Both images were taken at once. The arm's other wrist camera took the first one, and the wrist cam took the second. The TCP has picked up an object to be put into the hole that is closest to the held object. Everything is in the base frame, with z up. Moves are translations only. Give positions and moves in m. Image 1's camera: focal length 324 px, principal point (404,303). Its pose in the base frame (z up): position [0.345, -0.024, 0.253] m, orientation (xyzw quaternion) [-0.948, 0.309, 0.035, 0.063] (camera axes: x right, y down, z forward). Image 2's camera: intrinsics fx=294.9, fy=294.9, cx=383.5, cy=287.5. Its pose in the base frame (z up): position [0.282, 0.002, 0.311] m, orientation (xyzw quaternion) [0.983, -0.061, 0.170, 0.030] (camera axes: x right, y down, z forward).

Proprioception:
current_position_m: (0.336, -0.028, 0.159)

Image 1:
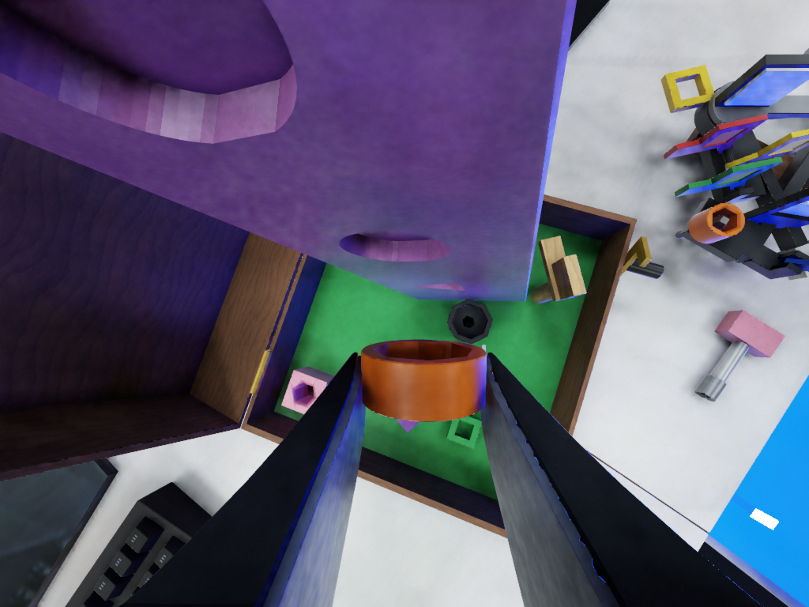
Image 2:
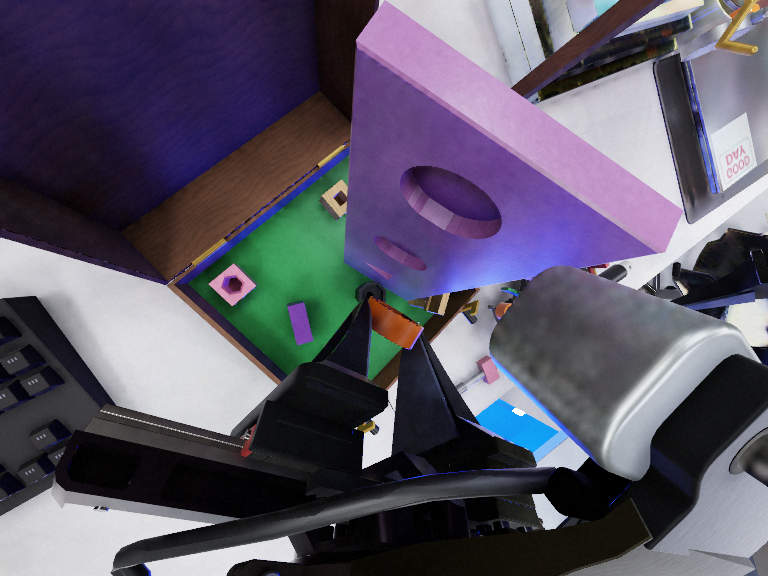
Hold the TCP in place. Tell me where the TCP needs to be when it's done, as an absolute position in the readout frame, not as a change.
(0.336, -0.028, 0.159)

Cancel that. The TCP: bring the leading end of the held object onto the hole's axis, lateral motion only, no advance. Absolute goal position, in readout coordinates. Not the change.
(0.327, -0.021, 0.146)
